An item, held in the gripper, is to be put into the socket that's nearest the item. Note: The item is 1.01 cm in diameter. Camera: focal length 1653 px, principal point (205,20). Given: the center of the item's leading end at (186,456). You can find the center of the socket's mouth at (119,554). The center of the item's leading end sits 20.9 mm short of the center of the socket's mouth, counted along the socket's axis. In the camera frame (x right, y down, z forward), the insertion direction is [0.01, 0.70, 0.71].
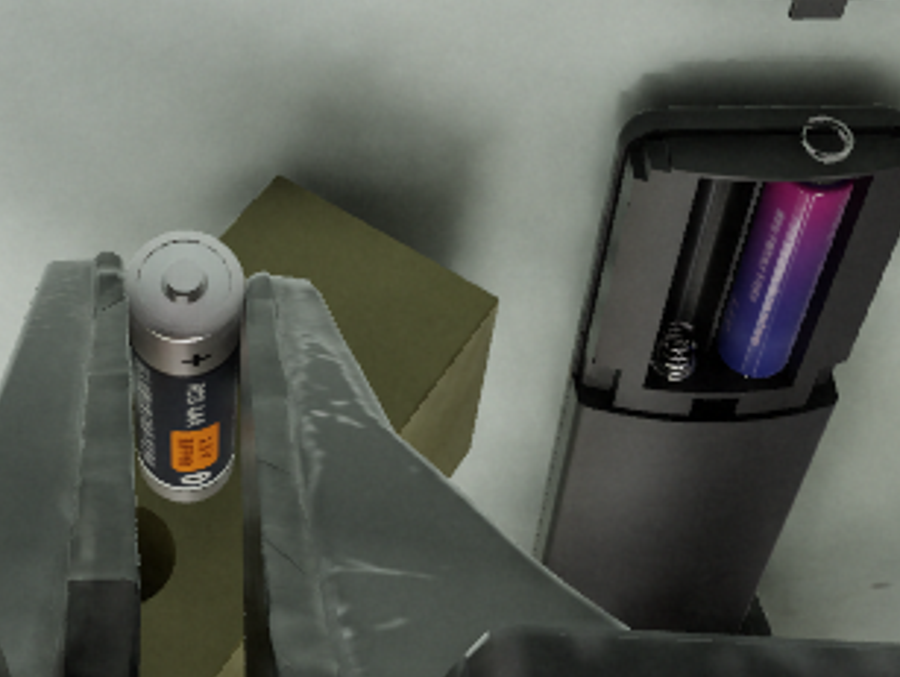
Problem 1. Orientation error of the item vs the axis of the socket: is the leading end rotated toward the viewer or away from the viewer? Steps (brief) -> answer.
Leading end at (186,456)
30 mm back along its center line: (184,342)
If it were straight, that would be at (179,287)
The difference has a component of 51.6 px toward the viewer
At about 9.24 px/mm, that's 51.6 / 9.24 = 5.6 mm
Its tail end leans asin(5.6 / 30) = 11° that way, so its leading end points away from the viewer
Answer: Away
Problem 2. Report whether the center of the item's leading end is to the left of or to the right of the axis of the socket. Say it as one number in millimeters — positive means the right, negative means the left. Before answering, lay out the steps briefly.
Leading end at (186,456), socket at (119,554)
Gap along the axis ≈ 20.9 mm
Pushed straight in, it lands at (189,551)
Its miss has a component of 70.0 px to the right
Scale that way ≈ 8.84 px/mm
Offset = 70.0 / 8.84 = 7.9 mm
Answer: 7.9
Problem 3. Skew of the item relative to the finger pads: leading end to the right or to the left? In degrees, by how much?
0 degrees
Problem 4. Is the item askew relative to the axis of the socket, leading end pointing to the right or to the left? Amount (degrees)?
0 degrees
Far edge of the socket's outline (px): (117,503)
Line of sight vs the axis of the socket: 27 degrees
